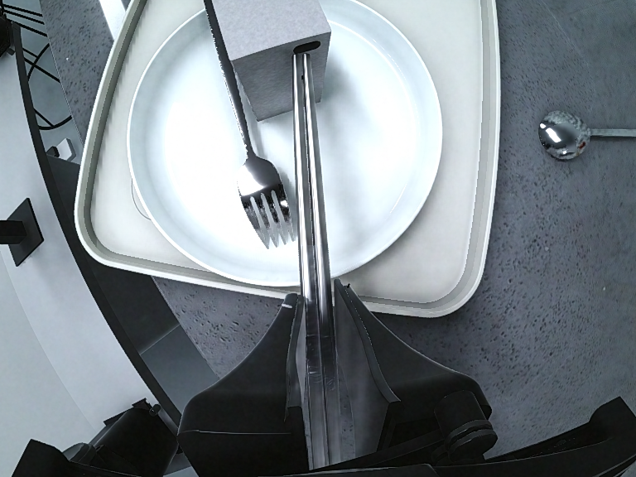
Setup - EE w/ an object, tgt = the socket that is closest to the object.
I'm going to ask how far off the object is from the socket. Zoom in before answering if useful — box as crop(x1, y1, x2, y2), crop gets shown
crop(240, 30, 340, 130)
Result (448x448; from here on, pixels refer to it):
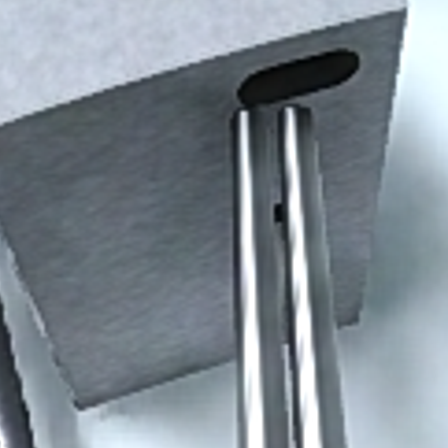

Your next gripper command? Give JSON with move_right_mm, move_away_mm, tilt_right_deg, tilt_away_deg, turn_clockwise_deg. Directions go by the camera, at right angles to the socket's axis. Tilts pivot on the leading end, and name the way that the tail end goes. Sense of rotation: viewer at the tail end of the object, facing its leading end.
{"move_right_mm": 3.3, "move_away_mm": -1.1, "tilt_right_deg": 15, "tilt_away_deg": 2, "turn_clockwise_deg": 0}

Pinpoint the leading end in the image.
(272, 111)

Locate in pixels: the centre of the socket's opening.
(298, 78)

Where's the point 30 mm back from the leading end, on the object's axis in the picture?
(291, 425)

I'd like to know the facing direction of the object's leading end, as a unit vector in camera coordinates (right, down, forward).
[-0.06, -1.00, -0.06]

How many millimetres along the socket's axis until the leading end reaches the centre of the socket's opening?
1.7 mm

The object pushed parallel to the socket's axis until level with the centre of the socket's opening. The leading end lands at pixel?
(266, 96)

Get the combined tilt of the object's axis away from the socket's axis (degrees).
15°
